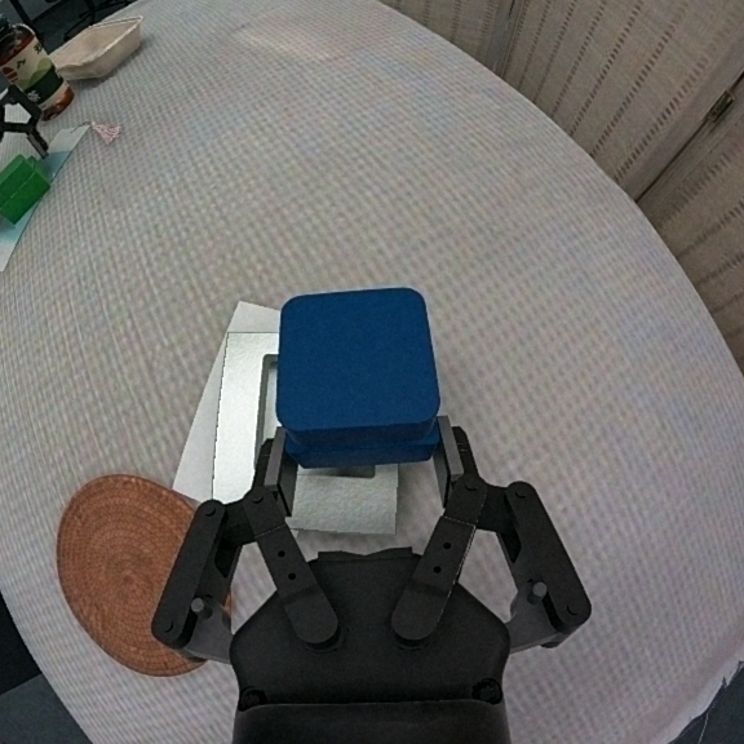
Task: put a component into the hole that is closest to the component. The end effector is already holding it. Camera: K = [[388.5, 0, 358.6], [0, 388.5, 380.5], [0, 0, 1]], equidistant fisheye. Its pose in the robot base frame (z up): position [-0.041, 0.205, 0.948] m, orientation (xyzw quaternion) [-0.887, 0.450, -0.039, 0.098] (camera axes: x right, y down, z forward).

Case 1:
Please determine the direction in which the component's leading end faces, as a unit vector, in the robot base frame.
[-0.15, -0.16, -0.97]
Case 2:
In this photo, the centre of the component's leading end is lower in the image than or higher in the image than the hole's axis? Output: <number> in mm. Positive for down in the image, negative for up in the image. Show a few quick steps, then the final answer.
Leading end at (362, 404), hole at (316, 414)
Gap along the axis ≈ 18.3 mm
Pushed straight in, it lands at (362, 409)
Its miss has a component of 5.6 px up in the image
Scale that way ≈ 1.79 px/mm
Offset = 5.6 / 1.79 = 3.1 mm
Answer: -3.1
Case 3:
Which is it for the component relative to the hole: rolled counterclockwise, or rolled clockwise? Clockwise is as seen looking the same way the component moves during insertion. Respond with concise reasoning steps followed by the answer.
Across its leading end, its midline runs from (300, 408) to (424, 399)
Matched to the hole, that would run from (300, 402) to (425, 405)
So it's rolled about 6° counterclockwise
Answer: counterclockwise
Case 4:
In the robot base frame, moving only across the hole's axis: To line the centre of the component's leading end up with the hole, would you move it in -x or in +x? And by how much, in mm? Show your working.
Move right ≈ -25.6 mm, along [0.59, -0.81, 0.00]
Move down in the image ≈ 3.1 mm, along [-0.81, -0.59, 0.00]
x: -25.6 × 0.59 + 3.1 × -0.81 = -17.6 mm
Answer: 17.6 mm -x
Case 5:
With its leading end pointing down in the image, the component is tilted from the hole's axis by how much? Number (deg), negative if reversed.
13
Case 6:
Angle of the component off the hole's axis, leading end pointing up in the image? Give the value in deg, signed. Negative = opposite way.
-13
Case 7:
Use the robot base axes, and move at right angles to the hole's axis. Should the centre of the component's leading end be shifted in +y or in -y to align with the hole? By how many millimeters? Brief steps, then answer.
Move right ≈ -25.6 mm, along [0.59, -0.81, 0.00]
Move down in the image ≈ 3.1 mm, along [-0.81, -0.59, 0.00]
y: -25.6 × -0.81 + 3.1 × -0.59 = 18.9 mm
Answer: 18.9 mm +y
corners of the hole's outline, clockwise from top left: (263, 353), (380, 357), (375, 479), (253, 471)
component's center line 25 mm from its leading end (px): (359, 383)
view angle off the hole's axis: 10°
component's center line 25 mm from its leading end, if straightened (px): (361, 395)
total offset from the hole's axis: 25.8 mm
